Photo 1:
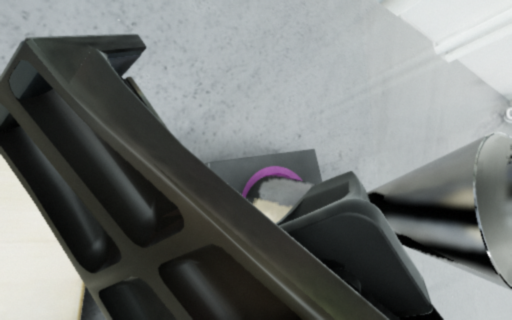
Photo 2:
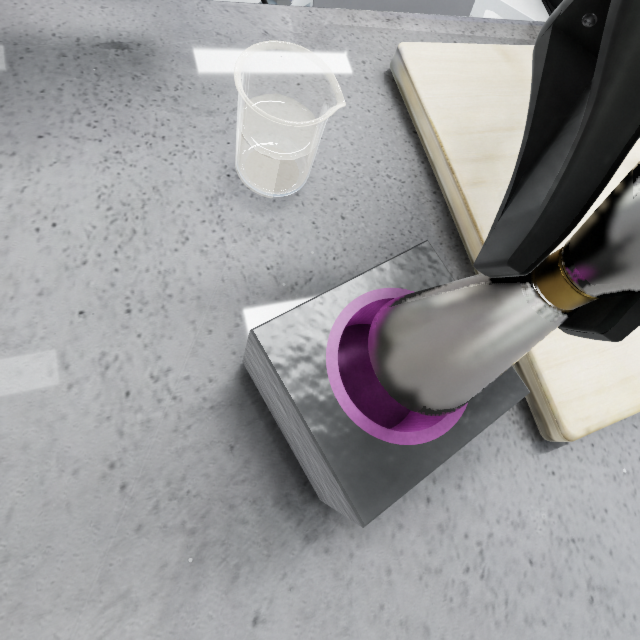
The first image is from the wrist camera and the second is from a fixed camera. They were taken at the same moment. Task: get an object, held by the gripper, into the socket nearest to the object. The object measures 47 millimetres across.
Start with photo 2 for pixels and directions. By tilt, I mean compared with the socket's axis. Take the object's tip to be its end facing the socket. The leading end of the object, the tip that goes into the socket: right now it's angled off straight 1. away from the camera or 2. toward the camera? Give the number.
2
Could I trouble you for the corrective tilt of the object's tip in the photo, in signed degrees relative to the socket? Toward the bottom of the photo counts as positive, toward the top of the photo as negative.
-3°
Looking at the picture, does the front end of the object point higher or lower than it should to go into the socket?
lower
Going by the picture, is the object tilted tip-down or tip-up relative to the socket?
tip-down
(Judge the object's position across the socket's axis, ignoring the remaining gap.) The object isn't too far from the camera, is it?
Yes, it is.
